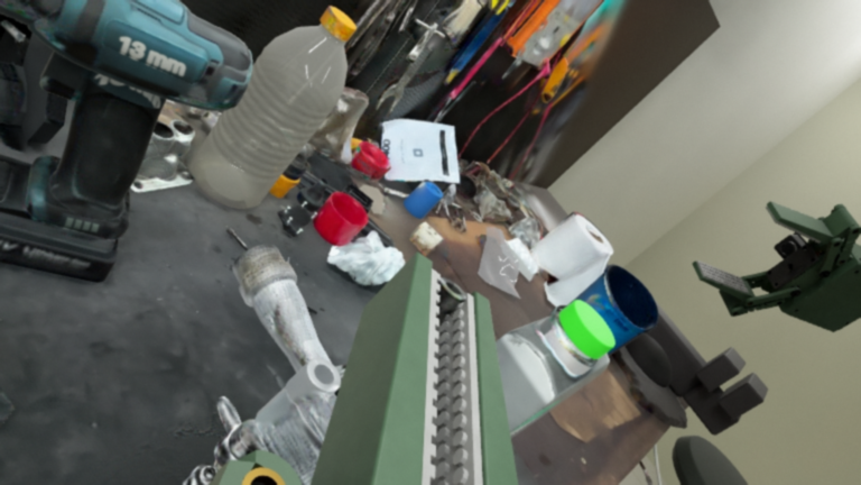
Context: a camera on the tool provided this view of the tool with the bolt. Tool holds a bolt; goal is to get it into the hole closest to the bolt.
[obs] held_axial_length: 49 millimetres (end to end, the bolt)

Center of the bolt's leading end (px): (341, 397)
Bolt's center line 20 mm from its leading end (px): (383, 356)
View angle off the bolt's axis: 49.0°
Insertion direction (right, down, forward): [-0.64, 0.64, 0.42]
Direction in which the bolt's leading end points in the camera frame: [-0.63, 0.66, 0.42]
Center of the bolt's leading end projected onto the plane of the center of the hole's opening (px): (338, 400)
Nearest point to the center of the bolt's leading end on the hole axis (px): (327, 371)
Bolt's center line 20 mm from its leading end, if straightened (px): (384, 357)
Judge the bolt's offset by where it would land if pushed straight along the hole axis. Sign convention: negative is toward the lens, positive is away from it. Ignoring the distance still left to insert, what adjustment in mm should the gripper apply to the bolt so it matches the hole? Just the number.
3
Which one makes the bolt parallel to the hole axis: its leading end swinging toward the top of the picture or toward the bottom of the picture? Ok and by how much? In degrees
1.2° up
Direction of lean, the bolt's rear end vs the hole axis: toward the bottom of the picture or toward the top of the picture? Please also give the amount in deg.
1.2° up
